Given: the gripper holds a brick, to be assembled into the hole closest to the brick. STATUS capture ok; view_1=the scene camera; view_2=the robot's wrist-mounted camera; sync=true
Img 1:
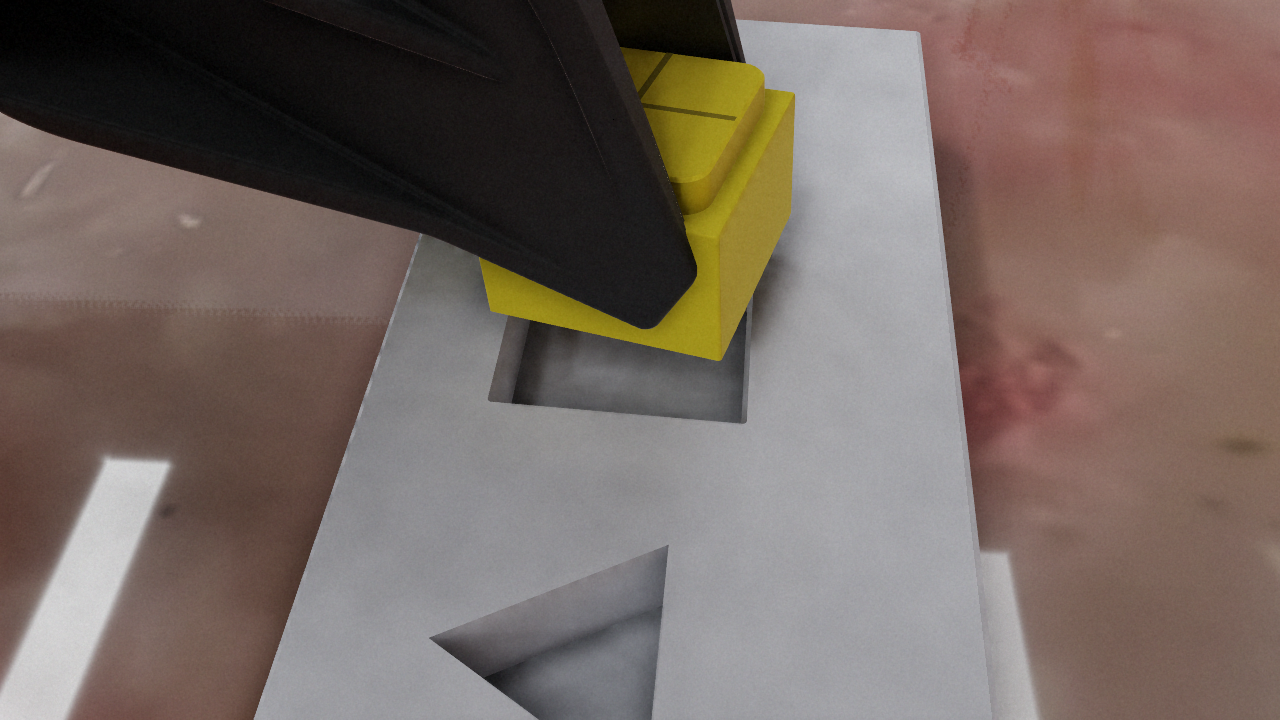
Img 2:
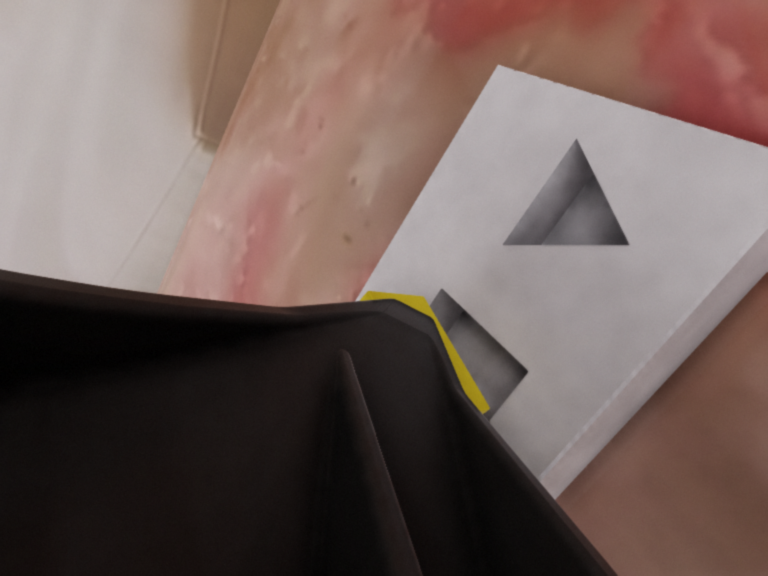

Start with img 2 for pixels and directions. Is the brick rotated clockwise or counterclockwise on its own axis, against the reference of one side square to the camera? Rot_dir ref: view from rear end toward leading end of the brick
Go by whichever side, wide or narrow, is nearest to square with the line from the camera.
Counterclockwise
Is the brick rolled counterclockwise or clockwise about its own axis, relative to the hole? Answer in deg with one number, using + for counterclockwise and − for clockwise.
-15
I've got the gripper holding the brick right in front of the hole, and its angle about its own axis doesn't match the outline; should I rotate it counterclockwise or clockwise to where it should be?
Rotate it 15° counterclockwise.
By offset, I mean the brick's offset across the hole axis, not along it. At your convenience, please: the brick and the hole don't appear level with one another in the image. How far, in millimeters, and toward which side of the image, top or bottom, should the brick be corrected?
Toward the top, 2.6 mm
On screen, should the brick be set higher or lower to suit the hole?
higher
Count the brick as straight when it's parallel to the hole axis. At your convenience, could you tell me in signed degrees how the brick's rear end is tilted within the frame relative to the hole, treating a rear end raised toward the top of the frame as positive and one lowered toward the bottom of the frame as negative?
-7°
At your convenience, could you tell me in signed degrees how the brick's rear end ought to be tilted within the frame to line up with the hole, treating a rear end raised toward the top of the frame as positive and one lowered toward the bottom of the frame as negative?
+7°
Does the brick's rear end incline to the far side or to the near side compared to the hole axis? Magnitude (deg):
Near side, 1°
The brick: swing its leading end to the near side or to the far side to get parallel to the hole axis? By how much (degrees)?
Near side, 1°
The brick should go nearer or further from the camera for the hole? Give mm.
Nearer, 4.2 mm.
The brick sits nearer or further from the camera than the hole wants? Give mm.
Further, 4.2 mm.
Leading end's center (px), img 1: (646, 260)
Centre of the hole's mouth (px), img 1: (630, 317)
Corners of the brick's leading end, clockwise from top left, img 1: (585, 177), (791, 212), (720, 362), (489, 312)
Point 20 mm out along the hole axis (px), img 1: (630, 207)
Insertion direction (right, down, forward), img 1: [-0.01, 0.65, 0.76]
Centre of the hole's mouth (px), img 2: (443, 376)
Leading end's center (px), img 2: (413, 383)
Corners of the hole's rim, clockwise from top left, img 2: (441, 287), (528, 371), (445, 475), (380, 379)
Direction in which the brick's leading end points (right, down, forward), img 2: [0.71, 0.08, 0.70]
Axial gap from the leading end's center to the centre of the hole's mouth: 6.5 mm
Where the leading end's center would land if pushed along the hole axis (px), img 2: (430, 385)
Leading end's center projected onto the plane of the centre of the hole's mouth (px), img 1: (645, 293)
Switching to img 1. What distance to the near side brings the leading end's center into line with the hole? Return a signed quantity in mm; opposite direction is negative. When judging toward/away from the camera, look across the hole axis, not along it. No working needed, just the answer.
4.5
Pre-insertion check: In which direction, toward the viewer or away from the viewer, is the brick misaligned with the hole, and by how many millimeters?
Away from the viewer, 4.5 mm
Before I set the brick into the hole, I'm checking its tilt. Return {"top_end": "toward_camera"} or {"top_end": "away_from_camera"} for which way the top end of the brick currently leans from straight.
{"top_end": "away_from_camera"}
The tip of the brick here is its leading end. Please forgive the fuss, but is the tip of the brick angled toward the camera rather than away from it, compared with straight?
Yes
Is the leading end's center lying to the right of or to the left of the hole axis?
Right
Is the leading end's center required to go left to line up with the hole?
Yes
